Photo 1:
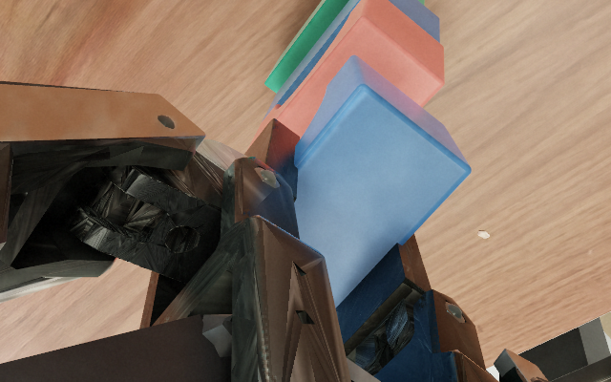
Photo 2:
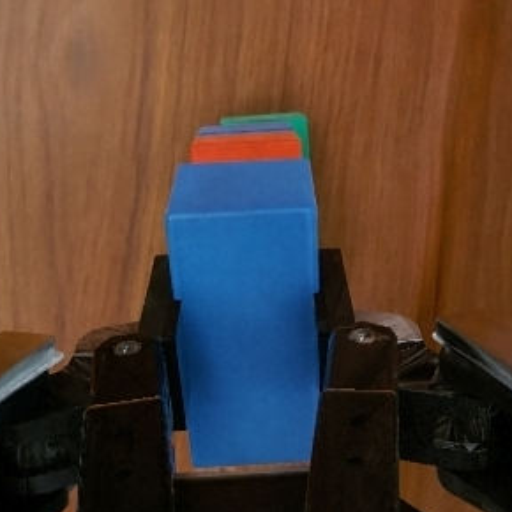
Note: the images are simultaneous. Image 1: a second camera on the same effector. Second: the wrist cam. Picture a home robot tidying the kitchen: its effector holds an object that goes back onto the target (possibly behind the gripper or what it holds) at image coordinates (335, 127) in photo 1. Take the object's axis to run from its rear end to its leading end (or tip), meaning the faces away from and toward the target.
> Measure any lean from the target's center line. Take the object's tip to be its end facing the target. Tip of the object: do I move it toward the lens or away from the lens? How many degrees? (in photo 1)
Toward the lens, 11°
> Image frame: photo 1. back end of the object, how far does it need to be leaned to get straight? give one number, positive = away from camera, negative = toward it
+11°
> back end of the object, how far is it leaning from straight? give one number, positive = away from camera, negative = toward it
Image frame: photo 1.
-11°
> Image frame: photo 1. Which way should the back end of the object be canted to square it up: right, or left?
It should be canted left.
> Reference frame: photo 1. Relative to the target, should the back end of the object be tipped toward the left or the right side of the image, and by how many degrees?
Toward the left side, 6 degrees
